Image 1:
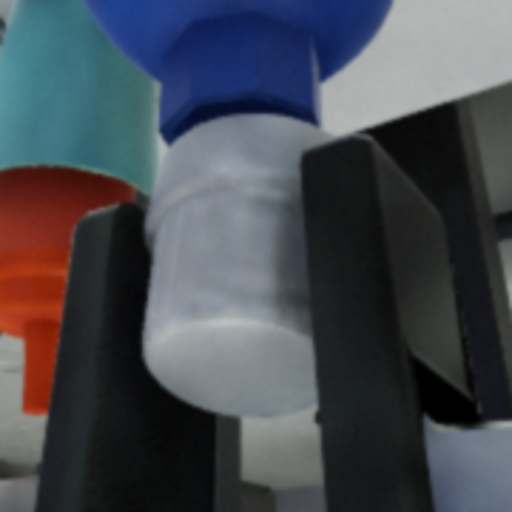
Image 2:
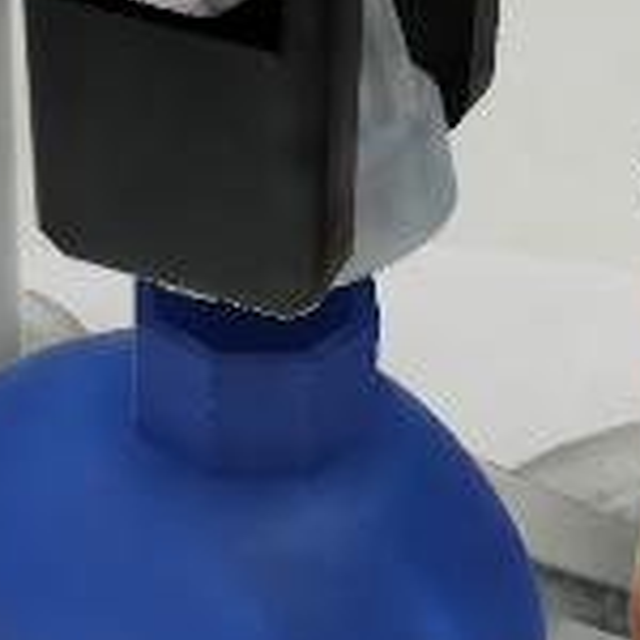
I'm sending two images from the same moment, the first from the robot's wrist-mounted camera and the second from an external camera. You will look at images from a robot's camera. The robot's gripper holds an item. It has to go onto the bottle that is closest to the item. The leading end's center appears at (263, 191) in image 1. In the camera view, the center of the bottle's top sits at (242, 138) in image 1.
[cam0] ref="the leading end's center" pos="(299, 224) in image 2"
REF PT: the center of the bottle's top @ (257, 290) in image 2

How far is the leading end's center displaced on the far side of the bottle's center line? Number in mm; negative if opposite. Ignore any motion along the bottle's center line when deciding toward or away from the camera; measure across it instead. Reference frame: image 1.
+2

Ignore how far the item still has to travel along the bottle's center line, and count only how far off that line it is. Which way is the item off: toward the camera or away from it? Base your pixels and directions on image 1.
Away from the camera, 2 mm.

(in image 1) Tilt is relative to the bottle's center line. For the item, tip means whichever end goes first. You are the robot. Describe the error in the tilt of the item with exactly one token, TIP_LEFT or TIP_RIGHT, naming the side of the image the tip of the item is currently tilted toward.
TIP_RIGHT

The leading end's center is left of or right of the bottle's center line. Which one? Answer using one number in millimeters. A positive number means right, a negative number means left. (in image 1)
+2

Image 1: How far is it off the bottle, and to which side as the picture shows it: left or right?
2 mm to the right

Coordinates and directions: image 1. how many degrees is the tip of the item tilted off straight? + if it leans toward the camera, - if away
-16°
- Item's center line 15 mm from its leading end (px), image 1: (248, 297)
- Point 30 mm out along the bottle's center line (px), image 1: (245, 397)
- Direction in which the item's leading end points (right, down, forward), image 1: [0.14, -0.68, 0.72]
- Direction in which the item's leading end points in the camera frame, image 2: [0.15, 0.85, 0.50]
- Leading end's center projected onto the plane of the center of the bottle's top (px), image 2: (295, 291)
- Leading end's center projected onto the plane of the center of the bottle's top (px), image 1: (262, 145)

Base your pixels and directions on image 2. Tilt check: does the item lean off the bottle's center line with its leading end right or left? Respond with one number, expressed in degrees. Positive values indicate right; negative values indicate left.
+15

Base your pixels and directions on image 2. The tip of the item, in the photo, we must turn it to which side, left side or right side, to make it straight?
left
